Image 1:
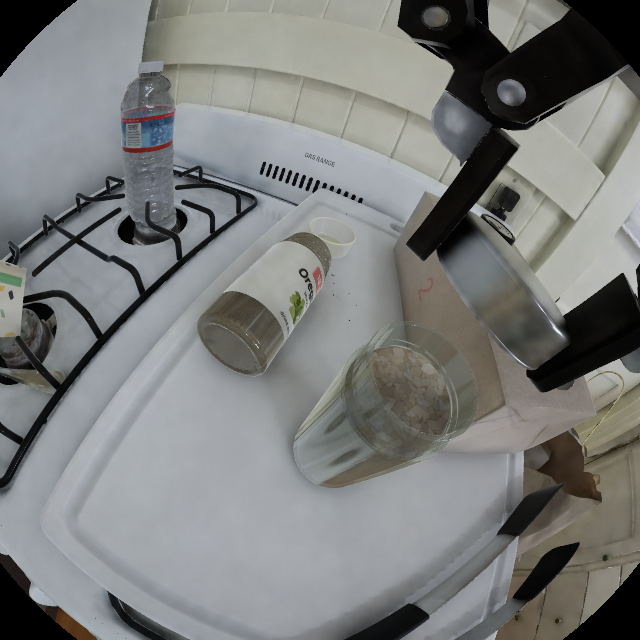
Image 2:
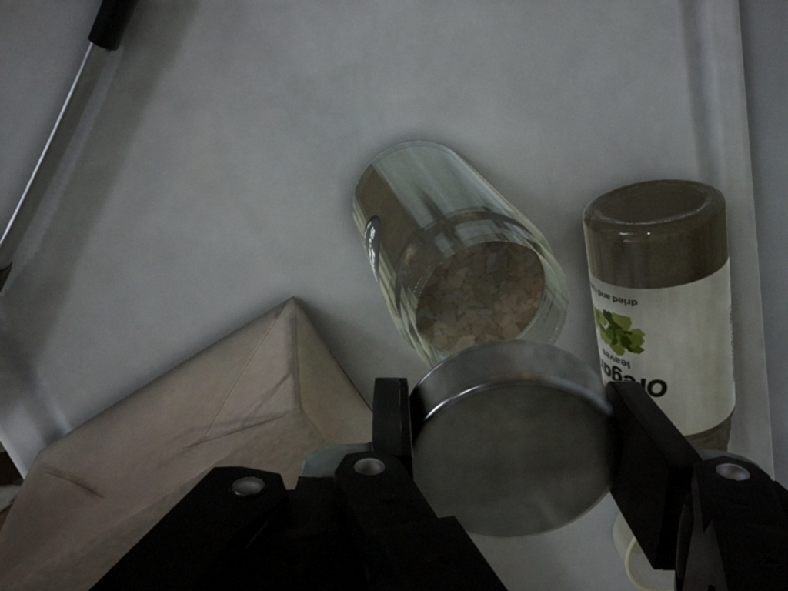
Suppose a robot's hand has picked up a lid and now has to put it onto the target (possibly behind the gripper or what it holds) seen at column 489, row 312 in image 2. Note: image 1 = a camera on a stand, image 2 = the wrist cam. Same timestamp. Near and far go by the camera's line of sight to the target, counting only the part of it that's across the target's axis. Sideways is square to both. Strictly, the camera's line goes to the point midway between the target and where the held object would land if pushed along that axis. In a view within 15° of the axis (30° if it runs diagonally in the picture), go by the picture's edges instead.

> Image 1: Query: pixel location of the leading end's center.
x=492, y=300

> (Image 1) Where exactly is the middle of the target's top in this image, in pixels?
x=429, y=375

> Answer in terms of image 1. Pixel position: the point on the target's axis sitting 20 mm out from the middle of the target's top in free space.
x=474, y=333

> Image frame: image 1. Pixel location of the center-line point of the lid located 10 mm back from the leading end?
x=518, y=277

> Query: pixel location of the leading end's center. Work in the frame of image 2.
x=505, y=423

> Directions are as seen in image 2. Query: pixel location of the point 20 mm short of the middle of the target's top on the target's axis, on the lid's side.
x=516, y=351

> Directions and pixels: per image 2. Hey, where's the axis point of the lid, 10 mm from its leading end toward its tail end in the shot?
x=512, y=455

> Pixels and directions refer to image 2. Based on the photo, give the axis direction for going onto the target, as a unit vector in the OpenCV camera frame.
[-0.17, -0.39, 0.91]

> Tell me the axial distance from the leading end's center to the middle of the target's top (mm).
22.1 mm

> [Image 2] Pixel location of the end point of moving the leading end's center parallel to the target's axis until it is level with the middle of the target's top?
x=478, y=374

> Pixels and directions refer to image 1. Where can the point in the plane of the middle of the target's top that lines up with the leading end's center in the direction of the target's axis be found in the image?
x=448, y=345

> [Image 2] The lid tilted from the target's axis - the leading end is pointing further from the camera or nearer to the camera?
Nearer

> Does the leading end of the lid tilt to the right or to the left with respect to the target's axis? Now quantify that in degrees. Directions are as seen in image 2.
Right, 11°

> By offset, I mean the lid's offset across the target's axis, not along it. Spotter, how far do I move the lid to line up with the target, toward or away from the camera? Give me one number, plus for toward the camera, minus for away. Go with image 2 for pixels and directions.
+12.8 mm

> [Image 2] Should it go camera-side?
Yes.

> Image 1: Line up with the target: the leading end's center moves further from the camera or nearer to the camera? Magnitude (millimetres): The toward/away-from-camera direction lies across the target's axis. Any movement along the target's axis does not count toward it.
Nearer, 16.1 mm
